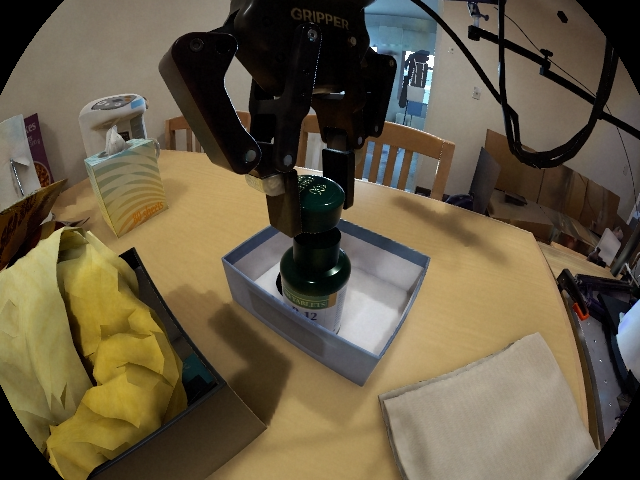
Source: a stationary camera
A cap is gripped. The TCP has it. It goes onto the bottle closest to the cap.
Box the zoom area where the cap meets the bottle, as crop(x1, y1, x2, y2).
crop(240, 150, 370, 280)
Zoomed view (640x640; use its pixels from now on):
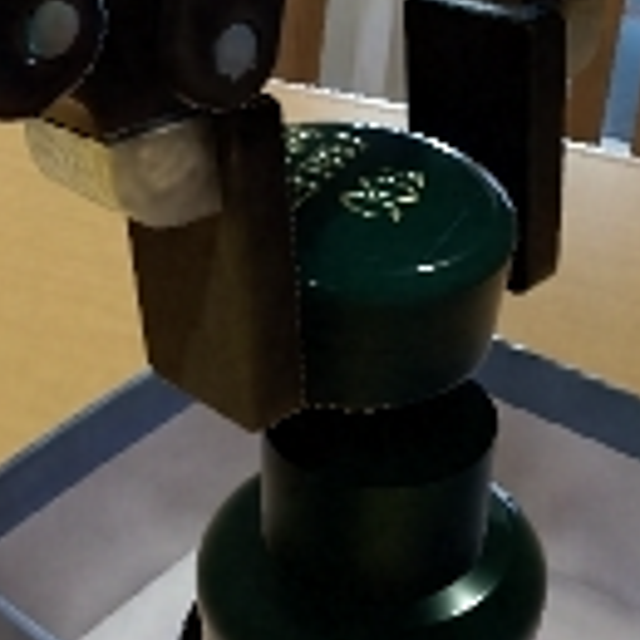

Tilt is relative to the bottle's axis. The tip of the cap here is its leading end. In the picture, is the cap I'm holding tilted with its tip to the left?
Yes

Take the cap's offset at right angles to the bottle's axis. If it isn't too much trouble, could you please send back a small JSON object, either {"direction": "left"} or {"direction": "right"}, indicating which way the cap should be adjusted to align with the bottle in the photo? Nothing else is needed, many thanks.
{"direction": "right"}

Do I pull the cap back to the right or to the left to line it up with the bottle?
right

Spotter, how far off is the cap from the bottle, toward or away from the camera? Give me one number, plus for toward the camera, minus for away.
-5.6 mm

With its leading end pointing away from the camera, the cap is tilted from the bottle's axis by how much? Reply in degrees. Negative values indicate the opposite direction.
6

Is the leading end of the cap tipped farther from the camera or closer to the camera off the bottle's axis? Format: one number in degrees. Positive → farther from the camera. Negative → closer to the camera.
6

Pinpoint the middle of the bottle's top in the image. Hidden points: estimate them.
x=379, y=413

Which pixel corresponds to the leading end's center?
x=341, y=310

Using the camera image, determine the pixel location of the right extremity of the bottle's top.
x=499, y=417

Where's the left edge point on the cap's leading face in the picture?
x=187, y=296

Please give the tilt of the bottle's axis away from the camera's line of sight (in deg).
55

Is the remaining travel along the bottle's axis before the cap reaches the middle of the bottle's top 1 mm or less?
No

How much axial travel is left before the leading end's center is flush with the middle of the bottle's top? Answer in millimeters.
11.9 mm

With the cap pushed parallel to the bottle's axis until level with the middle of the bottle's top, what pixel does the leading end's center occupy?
x=339, y=387
